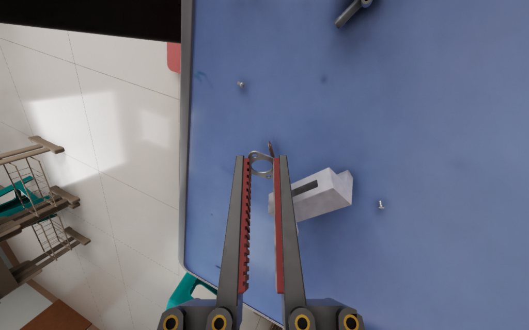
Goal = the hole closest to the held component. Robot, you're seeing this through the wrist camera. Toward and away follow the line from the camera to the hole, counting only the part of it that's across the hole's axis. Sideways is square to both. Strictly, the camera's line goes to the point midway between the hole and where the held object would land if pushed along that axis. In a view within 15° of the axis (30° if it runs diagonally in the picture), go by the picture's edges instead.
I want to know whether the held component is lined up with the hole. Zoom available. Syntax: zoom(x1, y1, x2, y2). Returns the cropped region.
zoom(230, 130, 370, 270)
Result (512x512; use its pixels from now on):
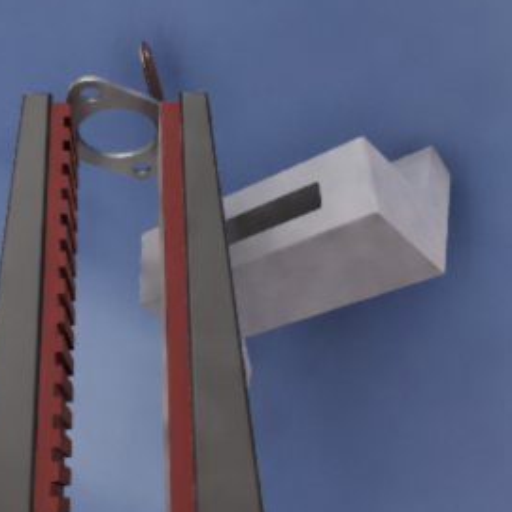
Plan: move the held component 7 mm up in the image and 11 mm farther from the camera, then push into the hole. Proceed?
No. That move goes the wrong way. Tilt the held component's rear end 12.6° down in the image and 15.9° farther from the camera, pivoting on its leading end. Move the held component 7 mm up in the image and 11 mm closer to the camera. Then slide it straight in.
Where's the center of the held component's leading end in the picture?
(148, 176)
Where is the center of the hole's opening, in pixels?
(261, 218)
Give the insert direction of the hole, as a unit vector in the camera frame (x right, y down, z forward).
[0.67, 0.51, 0.54]
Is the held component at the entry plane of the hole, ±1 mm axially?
no
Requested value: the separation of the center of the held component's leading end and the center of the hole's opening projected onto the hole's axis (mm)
19 mm
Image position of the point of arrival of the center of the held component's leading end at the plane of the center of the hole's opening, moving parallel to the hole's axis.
(208, 220)
